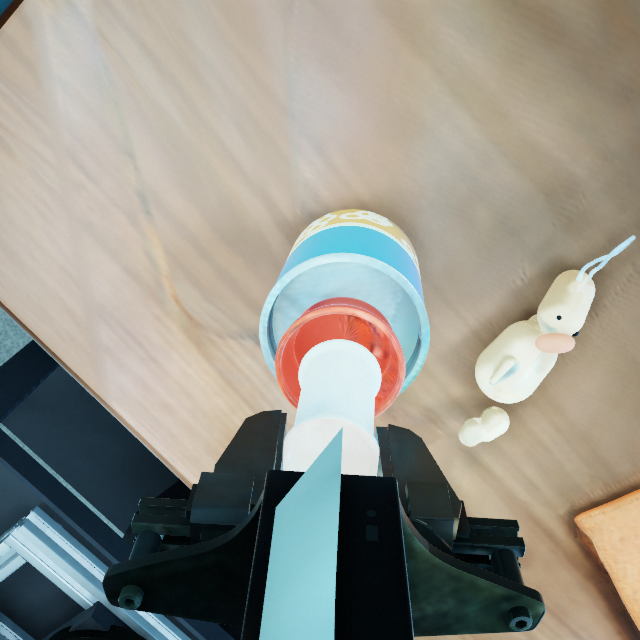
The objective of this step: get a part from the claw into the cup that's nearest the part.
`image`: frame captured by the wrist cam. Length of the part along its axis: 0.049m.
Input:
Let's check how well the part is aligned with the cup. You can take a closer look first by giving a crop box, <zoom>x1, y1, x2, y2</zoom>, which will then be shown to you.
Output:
<zoom>220, 230, 470, 480</zoom>
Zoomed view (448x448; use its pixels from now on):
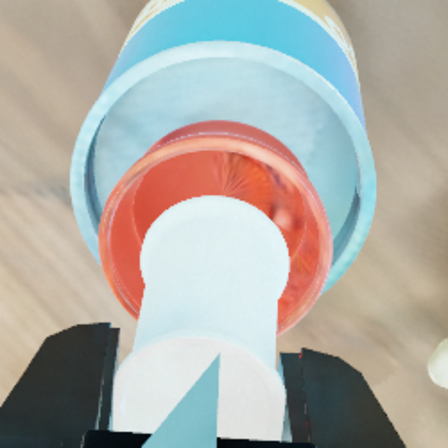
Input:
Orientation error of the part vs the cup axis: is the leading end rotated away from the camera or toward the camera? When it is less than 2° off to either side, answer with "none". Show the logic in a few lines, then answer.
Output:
If it were straight, the part would be seen about 27° from end-on
It's seen about 30° from end-on
Its tail end leans 30 - 27 = 3° away from the camera, so its leading end points toward the camera
Answer: toward
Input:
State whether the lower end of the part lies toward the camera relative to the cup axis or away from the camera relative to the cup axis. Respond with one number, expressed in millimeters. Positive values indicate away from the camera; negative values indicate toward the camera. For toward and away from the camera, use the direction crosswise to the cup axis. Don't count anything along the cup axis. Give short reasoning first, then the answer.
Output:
Leading end at [214, 260], cup at [214, 250]
Gap along the axis ≈ 4.9 mm
Pushed straight in, it lands at [216, 249]
Its miss has a component of 1.1 px toward the camera
Scale that way ≈ 4.46 px/mm
Offset = 1.1 / 4.46 = 0.2 mm
Answer: -0.2
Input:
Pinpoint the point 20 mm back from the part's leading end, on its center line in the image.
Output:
[208, 315]
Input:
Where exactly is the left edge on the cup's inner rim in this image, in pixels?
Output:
[108, 234]
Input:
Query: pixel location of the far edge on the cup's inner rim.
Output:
[200, 342]
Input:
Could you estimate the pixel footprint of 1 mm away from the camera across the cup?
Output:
4.5
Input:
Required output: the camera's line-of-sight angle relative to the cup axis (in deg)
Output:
26
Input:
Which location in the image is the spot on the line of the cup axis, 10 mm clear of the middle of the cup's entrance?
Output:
[210, 272]
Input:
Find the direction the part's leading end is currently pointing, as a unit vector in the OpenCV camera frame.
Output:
[0.08, -0.43, 0.90]
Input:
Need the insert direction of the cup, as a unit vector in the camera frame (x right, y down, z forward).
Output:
[0.09, -0.37, 0.92]
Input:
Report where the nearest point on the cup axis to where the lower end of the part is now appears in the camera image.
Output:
[212, 261]
